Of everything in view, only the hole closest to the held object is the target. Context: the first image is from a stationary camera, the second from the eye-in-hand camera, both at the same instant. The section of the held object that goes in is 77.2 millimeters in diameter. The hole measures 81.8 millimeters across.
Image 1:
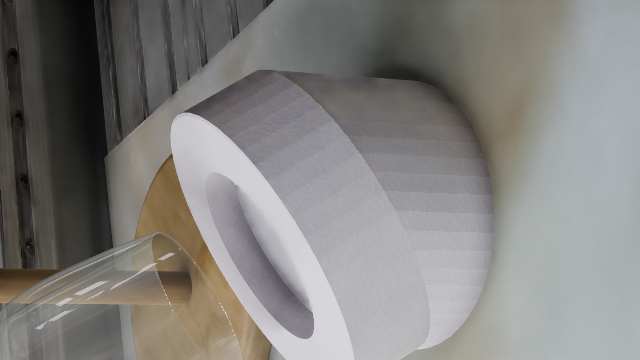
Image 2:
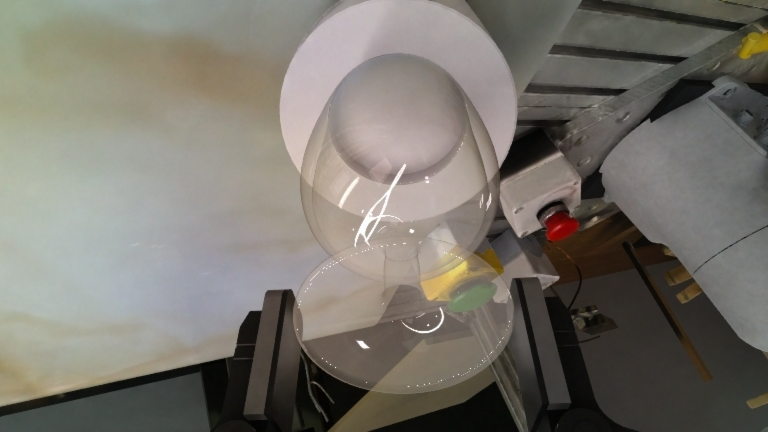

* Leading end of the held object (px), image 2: (397, 124)
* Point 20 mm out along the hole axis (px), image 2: (397, 138)
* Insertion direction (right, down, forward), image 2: [0.02, -0.55, 0.84]
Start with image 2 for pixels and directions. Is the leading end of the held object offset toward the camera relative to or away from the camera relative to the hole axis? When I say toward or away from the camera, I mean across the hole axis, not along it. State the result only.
Toward
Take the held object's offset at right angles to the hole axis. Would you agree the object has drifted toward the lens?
Yes
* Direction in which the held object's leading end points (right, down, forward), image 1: [0.82, -0.46, 0.35]
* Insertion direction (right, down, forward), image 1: [0.81, -0.49, 0.32]
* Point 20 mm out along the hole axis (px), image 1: (219, 279)
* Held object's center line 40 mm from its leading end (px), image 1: (116, 352)
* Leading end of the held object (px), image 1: (196, 306)
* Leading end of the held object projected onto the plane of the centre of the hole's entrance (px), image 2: (398, 102)
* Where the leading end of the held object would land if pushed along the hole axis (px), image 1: (257, 269)
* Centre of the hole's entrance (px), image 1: (258, 256)
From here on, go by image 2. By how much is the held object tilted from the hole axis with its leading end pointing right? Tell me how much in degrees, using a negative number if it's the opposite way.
-1
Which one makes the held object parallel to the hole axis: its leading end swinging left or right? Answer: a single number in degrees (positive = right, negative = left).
1
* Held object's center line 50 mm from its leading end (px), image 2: (399, 173)
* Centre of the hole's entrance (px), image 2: (397, 124)
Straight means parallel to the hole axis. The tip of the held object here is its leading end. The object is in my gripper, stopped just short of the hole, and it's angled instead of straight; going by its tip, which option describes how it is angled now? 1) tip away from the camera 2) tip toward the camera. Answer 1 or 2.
2
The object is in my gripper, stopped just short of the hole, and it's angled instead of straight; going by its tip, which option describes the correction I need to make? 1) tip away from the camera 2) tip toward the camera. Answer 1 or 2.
1
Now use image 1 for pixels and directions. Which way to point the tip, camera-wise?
Toward the camera.
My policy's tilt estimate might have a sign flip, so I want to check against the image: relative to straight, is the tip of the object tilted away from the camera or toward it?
The tip is tilted away from the camera.
